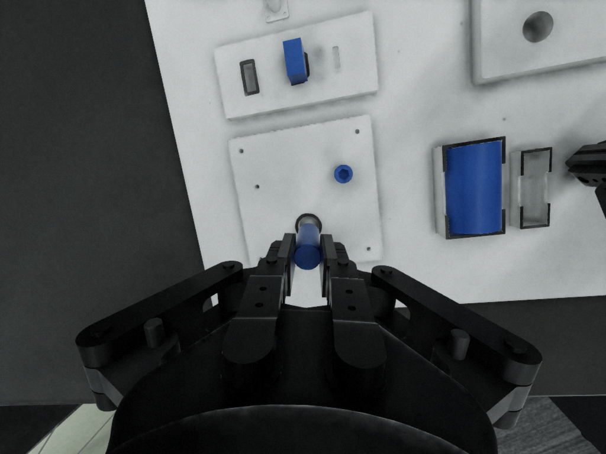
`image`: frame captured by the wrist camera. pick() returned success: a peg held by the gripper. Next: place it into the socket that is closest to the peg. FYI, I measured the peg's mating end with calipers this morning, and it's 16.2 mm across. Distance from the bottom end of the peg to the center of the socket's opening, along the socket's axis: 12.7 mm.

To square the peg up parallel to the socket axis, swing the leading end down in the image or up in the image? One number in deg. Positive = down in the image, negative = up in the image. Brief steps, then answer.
Leading end at (308,233)
30 mm back along its center line: (307,245)
If it were straight, that would be at (303,243)
The difference has a component of 2.2 px down in the image
At about 1.48 px/mm, that's 2.2 / 1.48 = 1.5 mm
Its tail end leans asin(1.5 / 30) = 3° that way, so its leading end points up in the image
So: 3
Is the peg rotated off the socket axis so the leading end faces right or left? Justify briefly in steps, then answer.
Leading end at (308,233)
30 mm back along its center line: (307,245)
If it were straight, that would be at (303,243)
The difference has a component of 4.5 px right
At about 1.52 px/mm, that's 4.5 / 1.52 = 3.0 mm
Its tail end leans asin(3.0 / 30) = 6° that way, so its leading end points left
So: Left
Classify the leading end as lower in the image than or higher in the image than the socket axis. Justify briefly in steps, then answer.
Leading end at (308,233), socket at (308,226)
Gap along the axis ≈ 12.7 mm
Pushed straight in, it lands at (310,229)
Its miss has a component of 2.9 px down in the image
Scale that way ≈ 1.2 px/mm
Offset = 2.9 / 1.2 = 2.4 mm
So: Lower
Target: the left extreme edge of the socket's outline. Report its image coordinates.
(298,226)
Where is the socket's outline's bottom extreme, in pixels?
(308,237)
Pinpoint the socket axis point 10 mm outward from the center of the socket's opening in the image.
(307,229)
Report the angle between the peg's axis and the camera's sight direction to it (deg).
16°
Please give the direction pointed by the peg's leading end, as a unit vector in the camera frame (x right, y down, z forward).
[0.04, -0.25, 0.97]
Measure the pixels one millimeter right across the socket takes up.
1.2
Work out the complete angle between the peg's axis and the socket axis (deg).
6°
